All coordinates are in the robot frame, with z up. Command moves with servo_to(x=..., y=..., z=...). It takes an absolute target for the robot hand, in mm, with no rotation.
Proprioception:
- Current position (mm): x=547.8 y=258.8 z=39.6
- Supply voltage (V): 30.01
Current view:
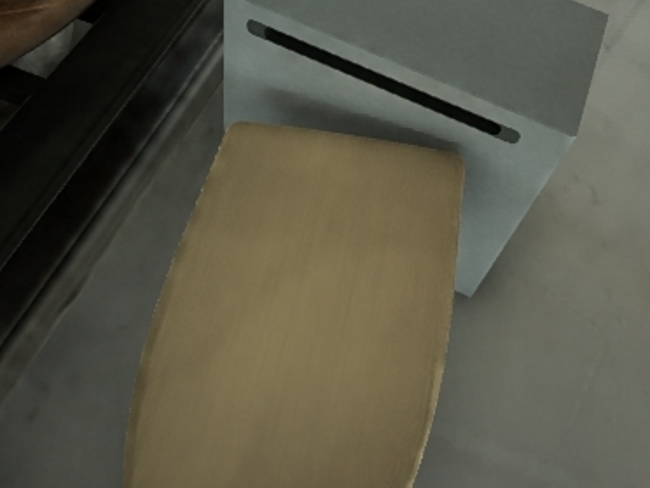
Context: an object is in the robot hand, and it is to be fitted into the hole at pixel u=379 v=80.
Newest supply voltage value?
30.01 V

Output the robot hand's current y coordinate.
258.8 mm

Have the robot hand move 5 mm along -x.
servo_to(x=542.8, y=258.8, z=39.6)
